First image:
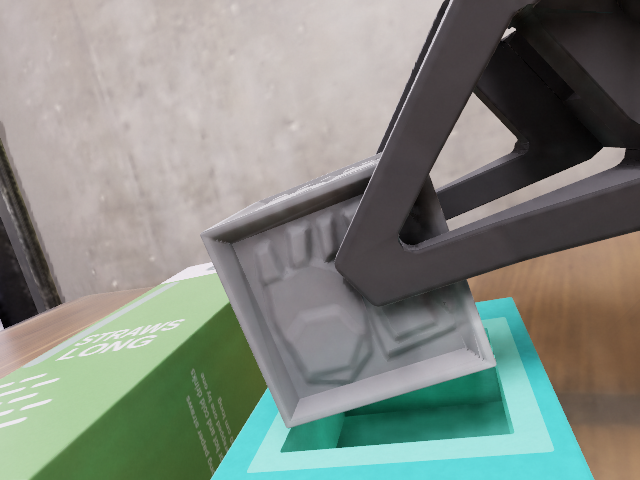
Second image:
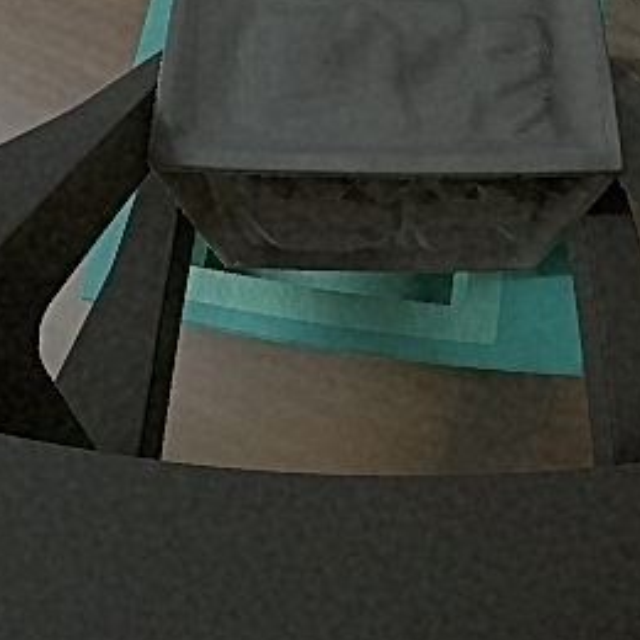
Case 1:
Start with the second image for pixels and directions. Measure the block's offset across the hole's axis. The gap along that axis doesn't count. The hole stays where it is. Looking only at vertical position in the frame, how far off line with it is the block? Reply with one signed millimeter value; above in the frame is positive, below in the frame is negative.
+2 mm
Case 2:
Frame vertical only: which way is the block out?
Toward the top
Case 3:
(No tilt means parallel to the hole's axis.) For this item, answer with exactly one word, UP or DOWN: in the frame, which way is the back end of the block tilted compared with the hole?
UP
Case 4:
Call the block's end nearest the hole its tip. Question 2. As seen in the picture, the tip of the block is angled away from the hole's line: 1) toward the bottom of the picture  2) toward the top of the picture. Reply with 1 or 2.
1
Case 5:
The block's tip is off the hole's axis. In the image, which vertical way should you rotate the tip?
Up
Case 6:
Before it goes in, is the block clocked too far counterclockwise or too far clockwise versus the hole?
counterclockwise
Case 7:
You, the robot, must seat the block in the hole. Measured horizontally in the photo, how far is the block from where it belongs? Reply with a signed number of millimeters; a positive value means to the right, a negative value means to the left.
+8 mm
